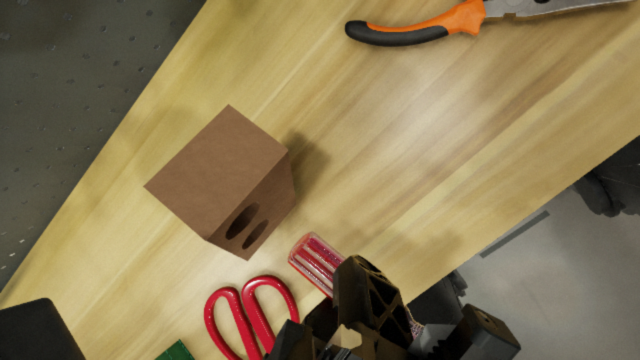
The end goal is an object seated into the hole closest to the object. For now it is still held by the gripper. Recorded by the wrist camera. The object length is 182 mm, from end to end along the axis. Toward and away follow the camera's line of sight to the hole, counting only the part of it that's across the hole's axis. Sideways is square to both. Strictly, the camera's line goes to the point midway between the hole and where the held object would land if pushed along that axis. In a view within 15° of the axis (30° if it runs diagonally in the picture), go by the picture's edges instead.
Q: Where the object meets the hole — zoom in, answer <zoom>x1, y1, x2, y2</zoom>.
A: <zoom>200, 150, 350, 300</zoom>
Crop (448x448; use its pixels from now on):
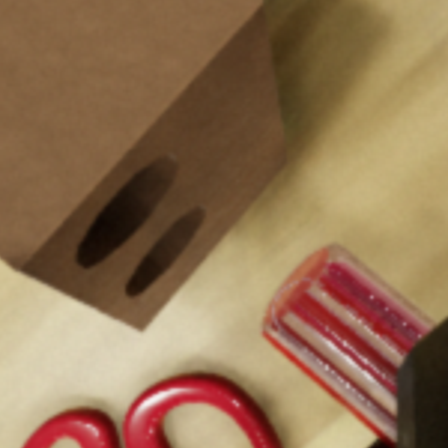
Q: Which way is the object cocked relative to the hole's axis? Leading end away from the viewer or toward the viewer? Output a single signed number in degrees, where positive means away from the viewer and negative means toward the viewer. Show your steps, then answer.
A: If it were straight, the object would be seen about 84° from end-on
It's seen about 76° from end-on
Its tail end leans 84 - 76 = 8° toward the viewer, so its leading end points away from the viewer
Answer: 8
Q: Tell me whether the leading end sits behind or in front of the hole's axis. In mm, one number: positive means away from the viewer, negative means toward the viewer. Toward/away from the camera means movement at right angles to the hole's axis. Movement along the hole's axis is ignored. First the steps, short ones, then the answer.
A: Leading end at (294,283), hole at (129,210)
Gap along the axis ≈ 32.3 mm
Pushed straight in, it lands at (161,174)
Its miss has a component of 1.1 px away from the viewer
Scale that way ≈ 1.5 px/mm
Offset = 1.1 / 1.5 = 0.7 mm
Answer: 0.7
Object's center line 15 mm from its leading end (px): (357,336)
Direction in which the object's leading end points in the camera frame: [-0.77, -0.56, 0.30]
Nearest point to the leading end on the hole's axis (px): (262,322)
